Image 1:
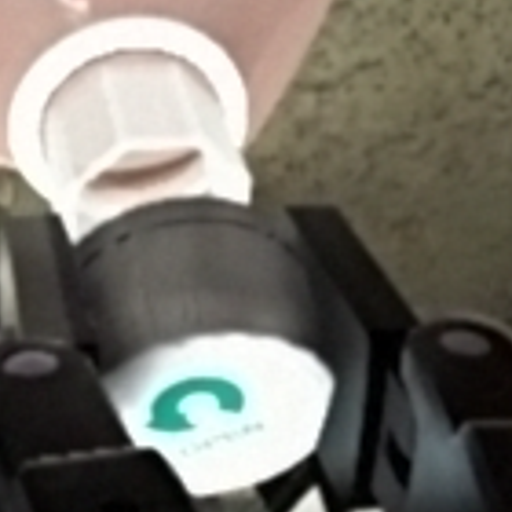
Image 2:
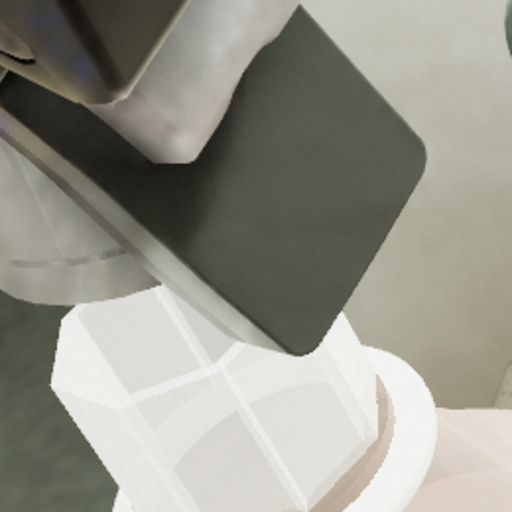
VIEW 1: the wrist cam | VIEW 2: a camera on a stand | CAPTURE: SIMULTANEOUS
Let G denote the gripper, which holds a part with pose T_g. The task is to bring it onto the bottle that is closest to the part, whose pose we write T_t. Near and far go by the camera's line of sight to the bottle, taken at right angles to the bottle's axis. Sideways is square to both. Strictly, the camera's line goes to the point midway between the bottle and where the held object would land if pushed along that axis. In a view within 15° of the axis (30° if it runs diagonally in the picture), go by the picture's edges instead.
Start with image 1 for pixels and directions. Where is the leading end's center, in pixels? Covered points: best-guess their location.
(178, 289)
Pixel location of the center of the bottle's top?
(155, 216)
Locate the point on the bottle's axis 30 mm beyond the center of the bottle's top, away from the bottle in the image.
(206, 384)
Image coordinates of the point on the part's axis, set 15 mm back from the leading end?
(196, 383)
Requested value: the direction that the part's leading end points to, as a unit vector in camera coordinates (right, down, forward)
[-0.01, -0.65, 0.76]
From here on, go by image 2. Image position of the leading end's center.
(153, 194)
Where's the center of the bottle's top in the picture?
(175, 305)
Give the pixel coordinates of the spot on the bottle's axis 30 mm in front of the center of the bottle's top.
(4, 32)
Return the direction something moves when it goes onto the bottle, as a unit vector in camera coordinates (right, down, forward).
[0.38, 0.76, 0.53]
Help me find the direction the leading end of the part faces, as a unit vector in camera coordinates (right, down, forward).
[0.29, 0.81, 0.51]
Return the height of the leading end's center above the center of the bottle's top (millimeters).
9
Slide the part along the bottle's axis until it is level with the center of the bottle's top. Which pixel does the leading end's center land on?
(199, 269)
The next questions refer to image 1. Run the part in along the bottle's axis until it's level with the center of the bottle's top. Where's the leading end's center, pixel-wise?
(164, 244)
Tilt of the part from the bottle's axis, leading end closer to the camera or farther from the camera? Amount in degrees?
4° closer
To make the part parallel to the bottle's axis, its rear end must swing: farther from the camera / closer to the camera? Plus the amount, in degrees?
4° closer
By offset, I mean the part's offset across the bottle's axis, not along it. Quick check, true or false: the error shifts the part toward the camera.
False
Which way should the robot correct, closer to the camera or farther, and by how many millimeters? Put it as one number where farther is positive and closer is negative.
-5 mm
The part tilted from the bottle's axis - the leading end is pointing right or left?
Right
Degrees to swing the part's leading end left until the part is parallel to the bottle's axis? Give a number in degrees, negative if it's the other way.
4
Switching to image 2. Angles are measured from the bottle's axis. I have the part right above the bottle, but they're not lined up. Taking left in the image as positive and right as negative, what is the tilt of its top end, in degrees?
-6°
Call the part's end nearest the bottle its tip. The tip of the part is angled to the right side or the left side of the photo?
It is angled to the left side.
